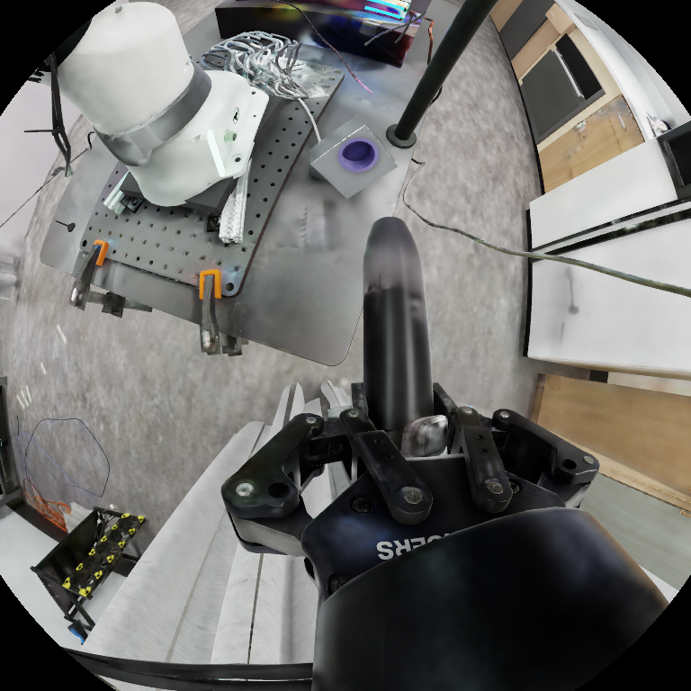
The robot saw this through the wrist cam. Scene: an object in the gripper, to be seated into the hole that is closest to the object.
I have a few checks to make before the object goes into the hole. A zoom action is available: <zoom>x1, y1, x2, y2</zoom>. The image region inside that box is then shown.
<zoom>220, 50, 590, 420</zoom>
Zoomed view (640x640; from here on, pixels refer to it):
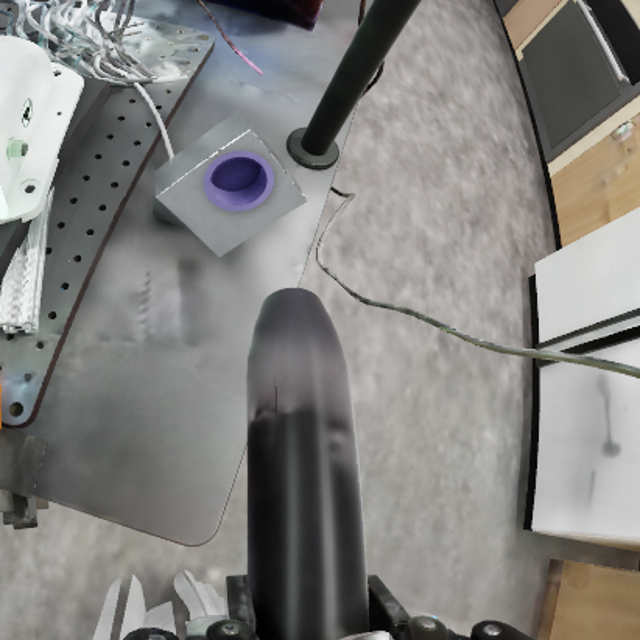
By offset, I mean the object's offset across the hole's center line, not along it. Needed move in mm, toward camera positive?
-12.1 mm
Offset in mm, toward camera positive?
12.1 mm
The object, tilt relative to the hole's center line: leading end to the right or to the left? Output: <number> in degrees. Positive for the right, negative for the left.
10.4
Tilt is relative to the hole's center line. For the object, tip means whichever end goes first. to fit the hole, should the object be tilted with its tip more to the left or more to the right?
left
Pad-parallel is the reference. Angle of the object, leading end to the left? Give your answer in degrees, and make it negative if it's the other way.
-0.4
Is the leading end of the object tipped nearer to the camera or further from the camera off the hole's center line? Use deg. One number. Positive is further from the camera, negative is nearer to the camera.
-7.8
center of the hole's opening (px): (238, 181)
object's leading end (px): (291, 305)
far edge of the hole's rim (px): (247, 204)
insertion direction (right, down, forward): [-0.11, -0.88, 0.46]
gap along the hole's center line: 15.25 cm
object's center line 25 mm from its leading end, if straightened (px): (305, 345)
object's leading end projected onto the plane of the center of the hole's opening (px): (238, 165)
